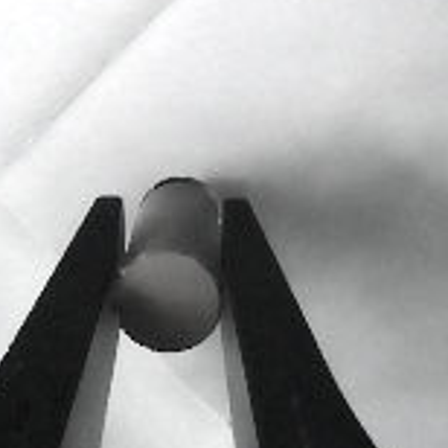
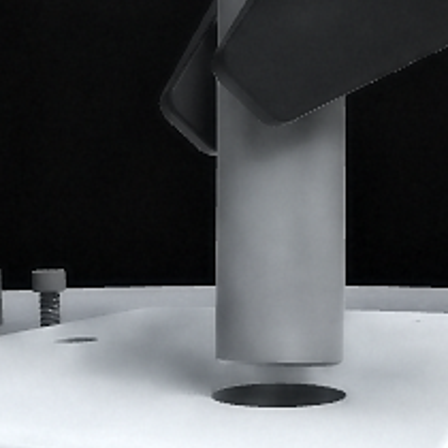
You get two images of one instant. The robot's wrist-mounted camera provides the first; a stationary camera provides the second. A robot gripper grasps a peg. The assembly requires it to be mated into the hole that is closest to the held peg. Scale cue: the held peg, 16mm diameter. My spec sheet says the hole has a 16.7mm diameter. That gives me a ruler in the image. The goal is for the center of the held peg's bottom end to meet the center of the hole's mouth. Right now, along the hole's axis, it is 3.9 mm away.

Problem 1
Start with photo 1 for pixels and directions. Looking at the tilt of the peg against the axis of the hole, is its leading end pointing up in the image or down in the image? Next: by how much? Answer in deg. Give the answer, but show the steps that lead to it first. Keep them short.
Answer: Leading end at x=178, y=222
30 mm back along its center line: x=172, y=265
If it were straight, that would be at x=159, y=254
The difference has a component of 11.3 px down in the image
At about 5.95 px/mm, that's 11.3 / 5.95 = 1.9 mm
Its rear end leans asin(1.9 / 30) = 4° that way, so its leading end points up in the image
So: 4° up
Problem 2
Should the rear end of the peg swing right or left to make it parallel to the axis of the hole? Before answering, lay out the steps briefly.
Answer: Leading end at x=178, y=222
30 mm back along its center line: x=172, y=265
If it were straight, that would be at x=159, y=254
The difference has a component of 13.2 px right
At about 6.09 px/mm, that's 13.2 / 6.09 = 2.2 mm
Its rear end leans asin(2.2 / 30) = 4° that way, so its leading end points left
So: Left
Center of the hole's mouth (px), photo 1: x=181, y=218
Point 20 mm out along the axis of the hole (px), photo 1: x=170, y=237
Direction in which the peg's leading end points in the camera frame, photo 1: [0.04, -0.08, 1.00]
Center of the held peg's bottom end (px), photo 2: x=279, y=363
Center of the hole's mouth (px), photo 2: x=278, y=393
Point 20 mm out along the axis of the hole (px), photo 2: x=276, y=233
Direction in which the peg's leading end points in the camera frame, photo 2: [-0.01, 0.99, 0.12]
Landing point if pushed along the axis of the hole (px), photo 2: x=279, y=393
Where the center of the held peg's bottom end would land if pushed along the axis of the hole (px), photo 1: x=180, y=219
